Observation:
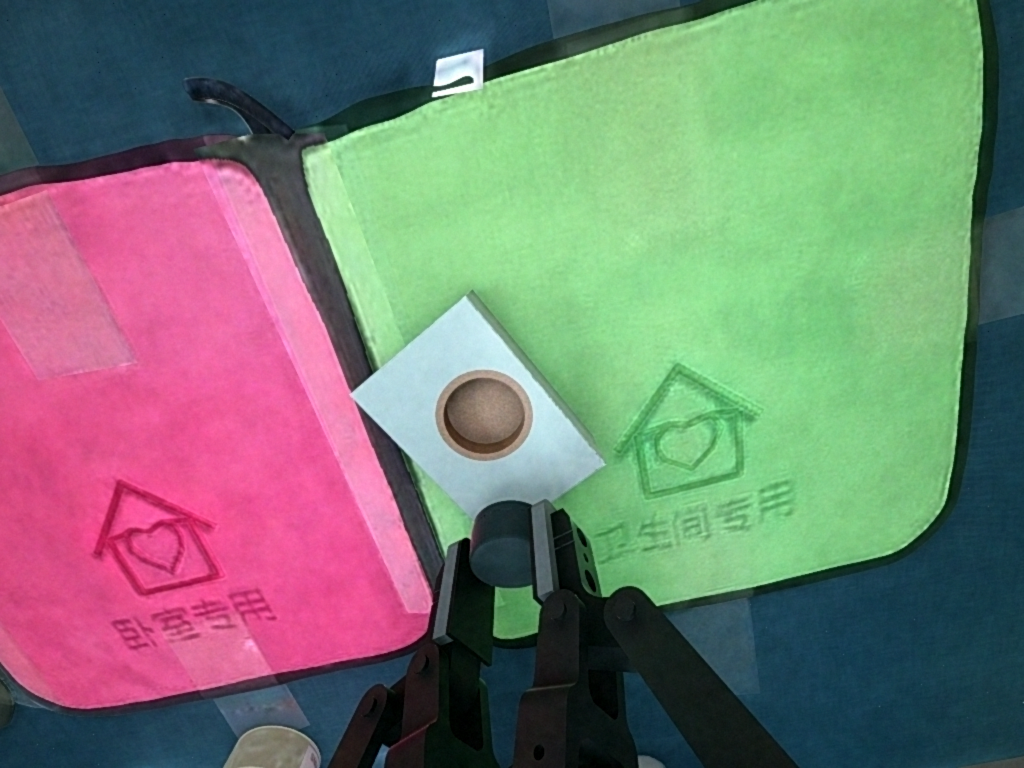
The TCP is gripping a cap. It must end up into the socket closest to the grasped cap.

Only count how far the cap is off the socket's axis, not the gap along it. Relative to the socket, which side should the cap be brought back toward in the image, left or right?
Left

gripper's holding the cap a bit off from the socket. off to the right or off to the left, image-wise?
to the right

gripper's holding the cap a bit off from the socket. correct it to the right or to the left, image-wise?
to the left

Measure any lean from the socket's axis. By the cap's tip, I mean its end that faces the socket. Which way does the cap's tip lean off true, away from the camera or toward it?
Toward

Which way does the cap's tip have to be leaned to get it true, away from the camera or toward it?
Away

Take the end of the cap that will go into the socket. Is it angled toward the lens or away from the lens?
Toward the lens

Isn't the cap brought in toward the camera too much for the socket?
No

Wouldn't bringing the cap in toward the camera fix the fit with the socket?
Yes
